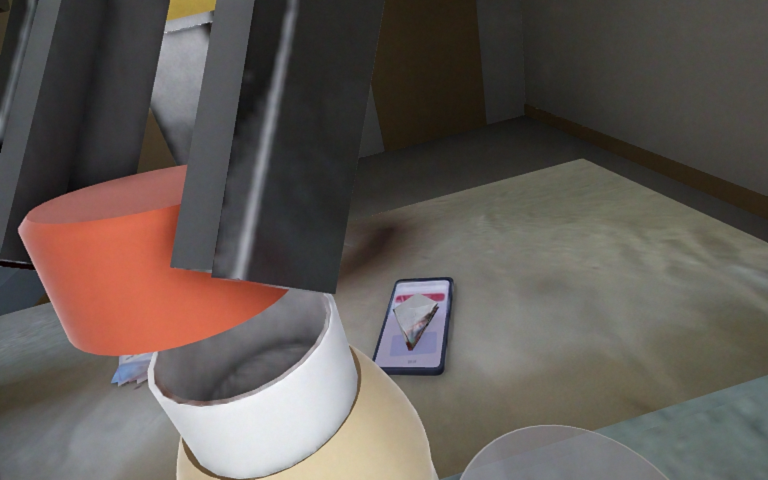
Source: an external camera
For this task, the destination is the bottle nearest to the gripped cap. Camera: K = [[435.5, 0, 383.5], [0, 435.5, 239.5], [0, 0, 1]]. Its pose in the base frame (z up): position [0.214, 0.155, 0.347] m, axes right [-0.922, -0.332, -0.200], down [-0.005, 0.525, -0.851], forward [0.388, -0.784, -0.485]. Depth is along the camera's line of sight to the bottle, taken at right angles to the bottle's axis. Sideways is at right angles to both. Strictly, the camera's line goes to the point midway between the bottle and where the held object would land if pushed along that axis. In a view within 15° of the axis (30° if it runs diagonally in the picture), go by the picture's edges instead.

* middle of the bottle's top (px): (244, 331)
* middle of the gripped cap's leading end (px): (192, 288)
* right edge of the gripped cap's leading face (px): (293, 256)
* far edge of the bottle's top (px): (223, 292)
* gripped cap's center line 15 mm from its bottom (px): (168, 212)
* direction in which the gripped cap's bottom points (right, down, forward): [0.13, 0.92, 0.37]
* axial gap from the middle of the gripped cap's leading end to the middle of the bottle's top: 9.9 mm
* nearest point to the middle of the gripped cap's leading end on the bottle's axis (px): (225, 290)
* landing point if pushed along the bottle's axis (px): (213, 328)
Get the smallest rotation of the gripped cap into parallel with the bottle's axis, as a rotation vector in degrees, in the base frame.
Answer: [-9, 1, 0]
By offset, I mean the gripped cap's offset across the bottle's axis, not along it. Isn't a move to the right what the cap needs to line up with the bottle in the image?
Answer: Yes
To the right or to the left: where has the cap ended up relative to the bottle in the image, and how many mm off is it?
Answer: To the left, 4.8 mm
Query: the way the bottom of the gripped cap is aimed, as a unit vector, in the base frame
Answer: [0.02, 0.15, -0.99]
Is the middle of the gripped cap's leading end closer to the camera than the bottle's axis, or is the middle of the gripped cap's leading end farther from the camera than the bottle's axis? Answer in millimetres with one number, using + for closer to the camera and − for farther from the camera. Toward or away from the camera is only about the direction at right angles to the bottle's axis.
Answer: -6.0
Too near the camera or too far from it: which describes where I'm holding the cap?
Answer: Too far from it.
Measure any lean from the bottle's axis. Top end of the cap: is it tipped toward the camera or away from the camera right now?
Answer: away
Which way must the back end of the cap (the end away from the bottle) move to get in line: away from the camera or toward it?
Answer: Toward it
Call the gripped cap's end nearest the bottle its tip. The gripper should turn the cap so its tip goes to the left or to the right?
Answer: So the tip goes to the right.
